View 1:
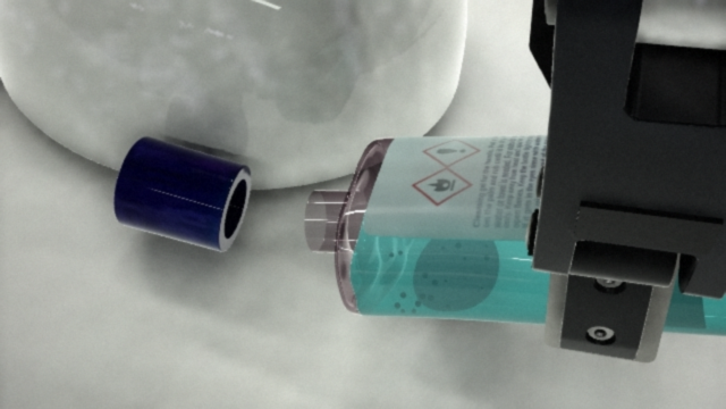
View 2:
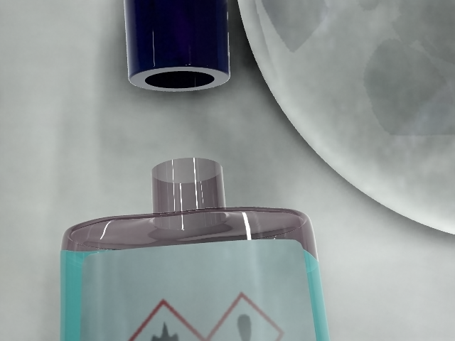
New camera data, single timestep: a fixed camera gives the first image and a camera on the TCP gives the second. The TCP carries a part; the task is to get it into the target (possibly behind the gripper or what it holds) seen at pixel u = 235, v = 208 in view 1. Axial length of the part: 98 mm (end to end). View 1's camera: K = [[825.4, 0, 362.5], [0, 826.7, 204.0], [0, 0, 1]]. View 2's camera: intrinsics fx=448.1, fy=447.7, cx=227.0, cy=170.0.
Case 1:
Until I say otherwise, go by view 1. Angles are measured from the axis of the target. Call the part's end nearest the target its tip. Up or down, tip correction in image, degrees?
Up 12°
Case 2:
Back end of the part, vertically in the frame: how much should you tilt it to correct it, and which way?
12°, down
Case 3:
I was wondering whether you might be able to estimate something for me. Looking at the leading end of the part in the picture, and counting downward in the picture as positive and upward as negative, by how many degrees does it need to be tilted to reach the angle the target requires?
-12°
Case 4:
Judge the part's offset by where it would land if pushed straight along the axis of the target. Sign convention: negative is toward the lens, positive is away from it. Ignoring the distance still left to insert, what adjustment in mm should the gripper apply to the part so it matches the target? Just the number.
2
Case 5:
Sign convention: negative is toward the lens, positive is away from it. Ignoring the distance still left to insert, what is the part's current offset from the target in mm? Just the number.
-2
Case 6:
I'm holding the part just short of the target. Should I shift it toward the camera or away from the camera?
I should shift it away from the camera.
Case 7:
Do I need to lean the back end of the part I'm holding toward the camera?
No.
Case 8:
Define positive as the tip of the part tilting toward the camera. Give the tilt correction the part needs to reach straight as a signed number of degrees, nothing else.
12
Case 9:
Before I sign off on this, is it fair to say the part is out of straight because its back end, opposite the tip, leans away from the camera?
No
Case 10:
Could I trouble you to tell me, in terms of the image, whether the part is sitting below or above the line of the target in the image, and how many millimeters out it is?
Above, 2 mm
